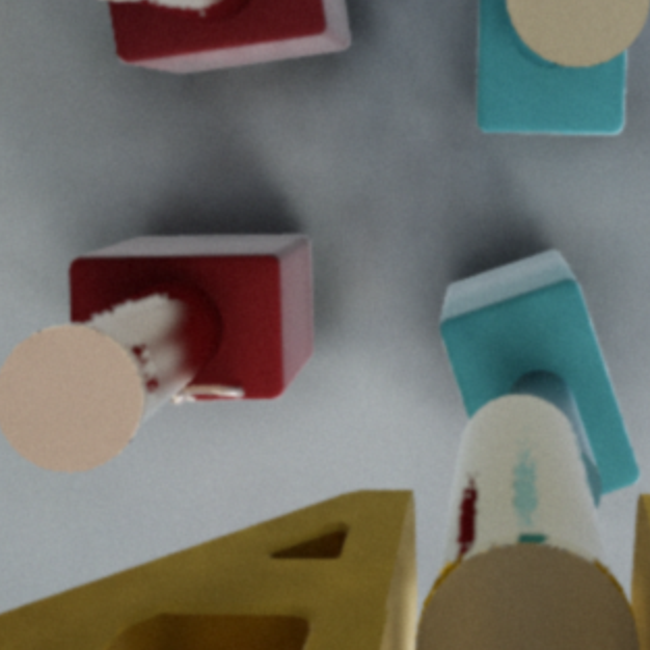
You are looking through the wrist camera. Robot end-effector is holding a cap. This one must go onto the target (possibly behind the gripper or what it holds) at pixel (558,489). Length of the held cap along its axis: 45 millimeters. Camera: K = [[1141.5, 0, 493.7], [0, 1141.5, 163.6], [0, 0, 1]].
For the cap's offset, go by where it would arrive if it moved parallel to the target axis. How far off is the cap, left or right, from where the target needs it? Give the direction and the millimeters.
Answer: 3 mm left

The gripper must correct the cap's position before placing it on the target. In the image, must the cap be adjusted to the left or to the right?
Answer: To the right

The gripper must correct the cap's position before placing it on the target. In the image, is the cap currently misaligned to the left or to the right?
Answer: To the left

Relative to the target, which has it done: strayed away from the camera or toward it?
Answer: toward

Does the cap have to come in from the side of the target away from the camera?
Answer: No

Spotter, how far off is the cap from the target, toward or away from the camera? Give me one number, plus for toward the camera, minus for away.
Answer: +5 mm
